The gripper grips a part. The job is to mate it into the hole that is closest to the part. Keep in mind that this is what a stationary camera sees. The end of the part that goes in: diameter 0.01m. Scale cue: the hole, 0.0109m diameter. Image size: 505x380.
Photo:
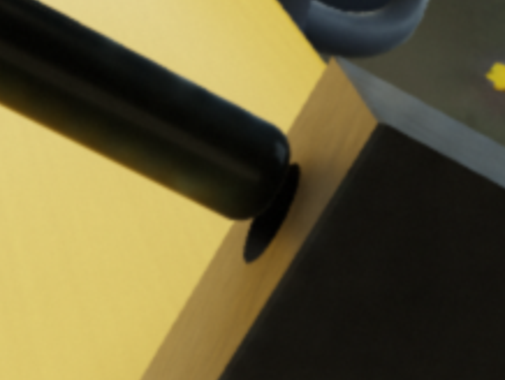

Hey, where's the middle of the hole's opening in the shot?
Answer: [271, 212]
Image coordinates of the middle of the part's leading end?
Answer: [275, 184]
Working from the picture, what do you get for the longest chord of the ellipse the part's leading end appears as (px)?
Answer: 96
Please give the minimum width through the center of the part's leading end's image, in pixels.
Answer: 25
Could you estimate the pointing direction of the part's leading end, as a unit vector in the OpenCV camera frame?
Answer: [0.88, 0.44, 0.20]
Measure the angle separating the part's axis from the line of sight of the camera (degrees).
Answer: 75
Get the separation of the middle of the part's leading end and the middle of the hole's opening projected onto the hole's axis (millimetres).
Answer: 1
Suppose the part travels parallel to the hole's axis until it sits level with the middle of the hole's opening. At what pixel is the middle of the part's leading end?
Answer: [288, 191]
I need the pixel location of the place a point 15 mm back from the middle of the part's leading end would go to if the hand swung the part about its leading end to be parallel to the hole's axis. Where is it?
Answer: [135, 112]
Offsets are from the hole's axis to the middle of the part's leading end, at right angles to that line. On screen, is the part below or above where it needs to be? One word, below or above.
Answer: above
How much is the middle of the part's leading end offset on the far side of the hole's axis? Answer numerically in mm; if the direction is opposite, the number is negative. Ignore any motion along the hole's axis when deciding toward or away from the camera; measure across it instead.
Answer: -2
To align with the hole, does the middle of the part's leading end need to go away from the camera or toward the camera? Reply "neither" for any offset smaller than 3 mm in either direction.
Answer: neither
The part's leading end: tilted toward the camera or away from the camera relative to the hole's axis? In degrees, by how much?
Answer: 0 degrees
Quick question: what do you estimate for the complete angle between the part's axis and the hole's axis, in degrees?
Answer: 0
